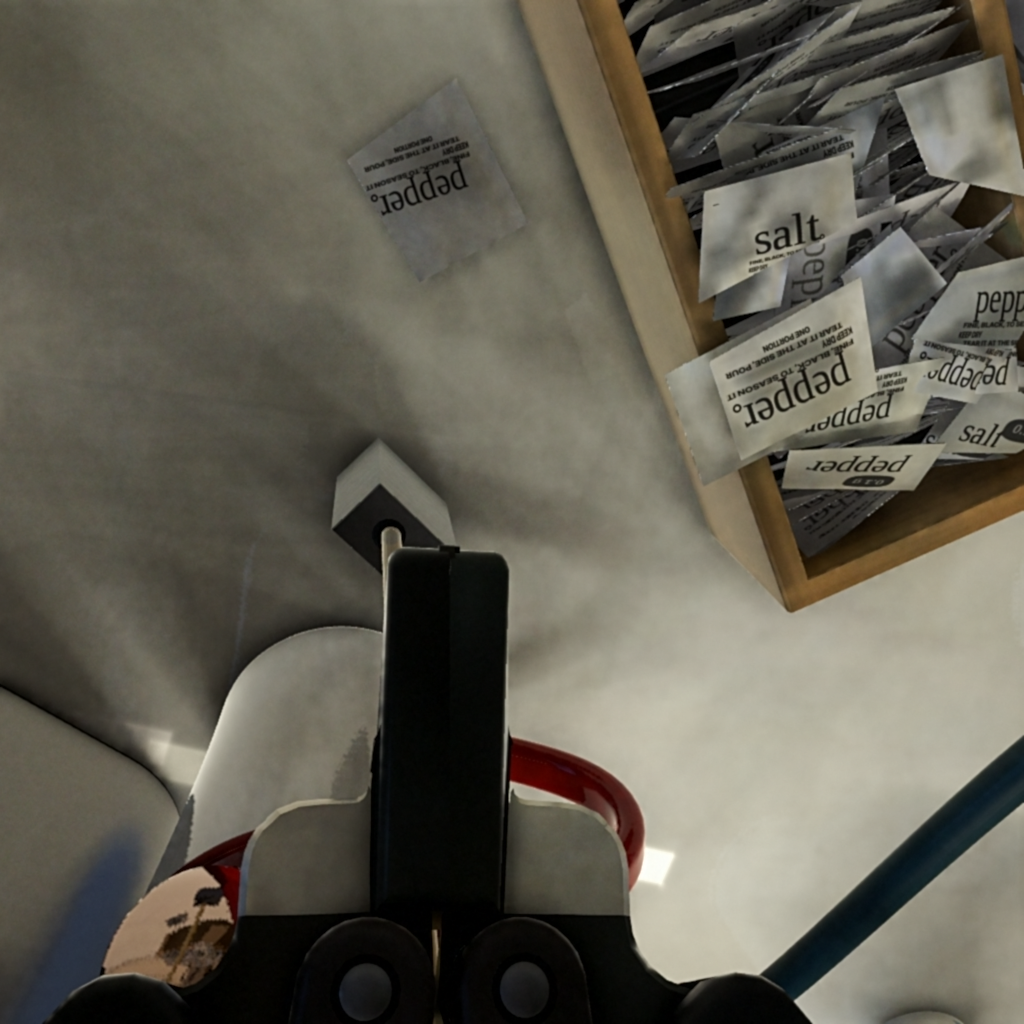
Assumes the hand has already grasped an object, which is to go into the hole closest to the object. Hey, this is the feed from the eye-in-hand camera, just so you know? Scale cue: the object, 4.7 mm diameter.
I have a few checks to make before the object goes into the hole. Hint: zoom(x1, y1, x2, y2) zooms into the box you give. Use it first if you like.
zoom(340, 480, 440, 580)
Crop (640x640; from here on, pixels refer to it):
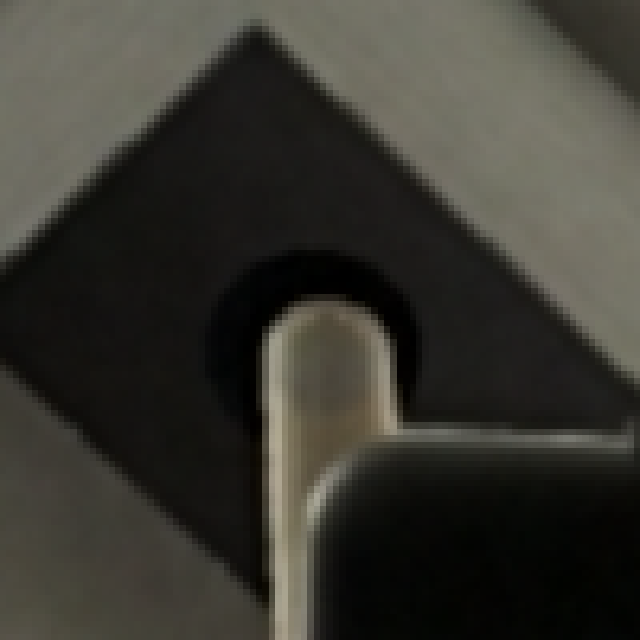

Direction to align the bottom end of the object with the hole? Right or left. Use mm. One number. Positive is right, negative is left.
-0.6

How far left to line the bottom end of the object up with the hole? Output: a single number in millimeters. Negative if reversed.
0.6

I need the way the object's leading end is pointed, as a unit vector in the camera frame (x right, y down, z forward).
[-0.14, -0.33, 0.94]

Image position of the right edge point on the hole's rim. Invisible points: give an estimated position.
(422, 344)

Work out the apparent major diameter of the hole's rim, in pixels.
220 px

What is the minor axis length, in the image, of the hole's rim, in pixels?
202 px

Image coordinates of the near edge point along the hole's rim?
(306, 248)

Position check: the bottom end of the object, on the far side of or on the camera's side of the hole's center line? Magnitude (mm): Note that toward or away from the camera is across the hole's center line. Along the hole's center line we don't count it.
camera's side, 1.9 mm

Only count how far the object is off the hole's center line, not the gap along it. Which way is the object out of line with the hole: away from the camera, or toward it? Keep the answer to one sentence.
It is out of line toward the camera.

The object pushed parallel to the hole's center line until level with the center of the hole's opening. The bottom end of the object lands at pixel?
(324, 306)

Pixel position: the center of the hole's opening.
(312, 351)

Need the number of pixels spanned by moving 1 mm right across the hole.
25.2

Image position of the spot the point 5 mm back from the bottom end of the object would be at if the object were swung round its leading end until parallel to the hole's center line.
(329, 393)

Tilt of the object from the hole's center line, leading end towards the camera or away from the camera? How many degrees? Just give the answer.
towards, 1°

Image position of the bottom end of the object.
(326, 349)

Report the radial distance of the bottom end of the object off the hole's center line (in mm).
2.0 mm
